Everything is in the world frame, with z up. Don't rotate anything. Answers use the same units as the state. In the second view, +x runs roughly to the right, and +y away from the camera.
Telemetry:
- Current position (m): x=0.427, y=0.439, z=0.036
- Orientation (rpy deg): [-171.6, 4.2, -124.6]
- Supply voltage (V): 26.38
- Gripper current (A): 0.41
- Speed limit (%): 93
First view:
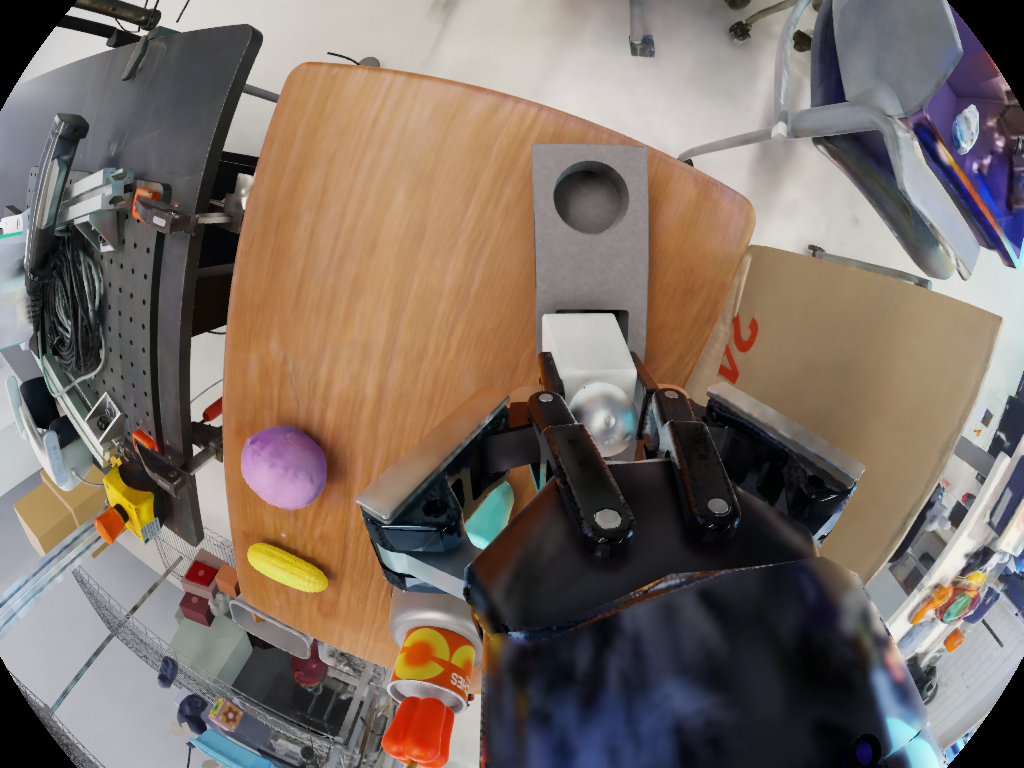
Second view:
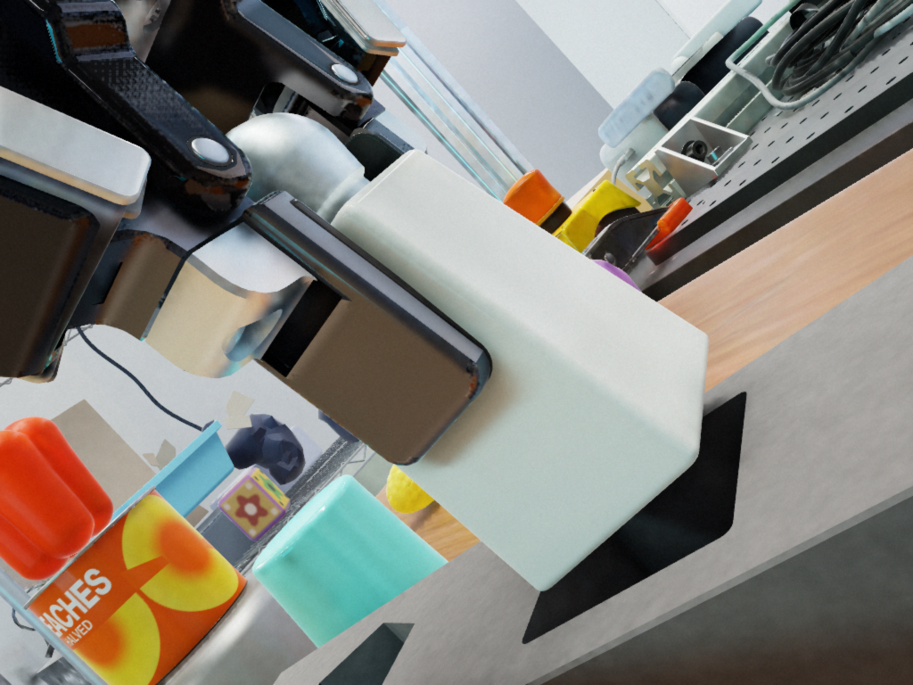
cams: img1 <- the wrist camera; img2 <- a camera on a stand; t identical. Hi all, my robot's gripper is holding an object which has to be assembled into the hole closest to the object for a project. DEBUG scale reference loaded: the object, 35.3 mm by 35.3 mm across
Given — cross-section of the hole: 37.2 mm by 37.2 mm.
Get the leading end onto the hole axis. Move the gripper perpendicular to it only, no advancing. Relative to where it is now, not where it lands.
x=-0.005, y=-0.006, z=0.000
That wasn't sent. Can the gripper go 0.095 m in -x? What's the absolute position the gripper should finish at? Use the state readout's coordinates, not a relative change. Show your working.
Now at x=0.427, y=0.439, z=0.036
Move by x=-0.095, y=0.000, z=0.000
x: 0.427 - 0.095 = 0.332
y: 0.439 + 0.000 = 0.439
z: 0.036 + 0.000 = 0.036
=> x=0.332, y=0.439, z=0.036
